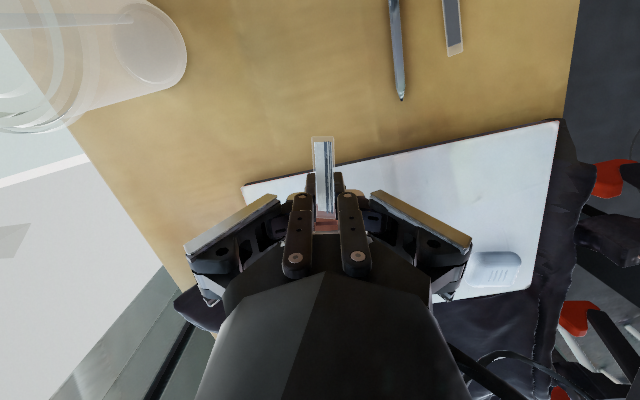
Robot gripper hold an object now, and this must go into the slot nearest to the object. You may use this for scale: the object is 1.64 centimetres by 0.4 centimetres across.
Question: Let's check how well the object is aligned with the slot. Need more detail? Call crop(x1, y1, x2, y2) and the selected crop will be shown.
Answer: crop(280, 150, 390, 260)
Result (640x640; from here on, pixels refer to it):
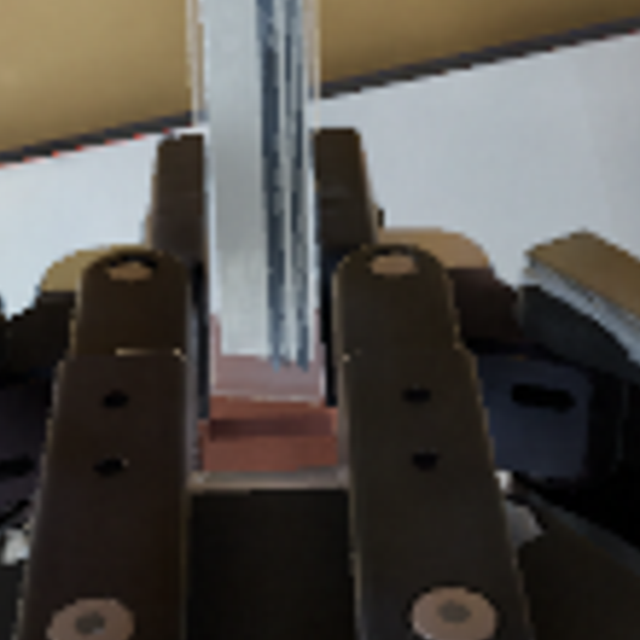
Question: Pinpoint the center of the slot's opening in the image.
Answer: (270, 427)
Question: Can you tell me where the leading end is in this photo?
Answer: (268, 394)
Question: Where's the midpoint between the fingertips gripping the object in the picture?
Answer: (260, 201)
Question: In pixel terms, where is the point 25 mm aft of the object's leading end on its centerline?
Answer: (261, 234)
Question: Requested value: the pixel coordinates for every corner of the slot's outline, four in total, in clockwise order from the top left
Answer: (207, 418), (333, 414), (336, 435), (206, 440)
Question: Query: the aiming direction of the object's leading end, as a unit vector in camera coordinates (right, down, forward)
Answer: [0.05, 0.90, 0.43]
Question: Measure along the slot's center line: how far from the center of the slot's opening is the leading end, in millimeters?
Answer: 4 mm
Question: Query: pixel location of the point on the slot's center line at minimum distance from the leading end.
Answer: (269, 401)
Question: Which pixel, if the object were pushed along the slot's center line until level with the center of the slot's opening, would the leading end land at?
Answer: (269, 419)
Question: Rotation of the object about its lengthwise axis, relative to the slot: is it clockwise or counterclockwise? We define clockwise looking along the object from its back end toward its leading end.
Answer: clockwise
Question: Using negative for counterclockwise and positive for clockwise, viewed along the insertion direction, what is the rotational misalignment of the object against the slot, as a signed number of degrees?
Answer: +12°
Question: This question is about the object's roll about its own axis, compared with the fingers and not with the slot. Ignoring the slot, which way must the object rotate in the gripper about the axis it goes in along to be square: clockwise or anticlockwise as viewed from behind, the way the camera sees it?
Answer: anticlockwise
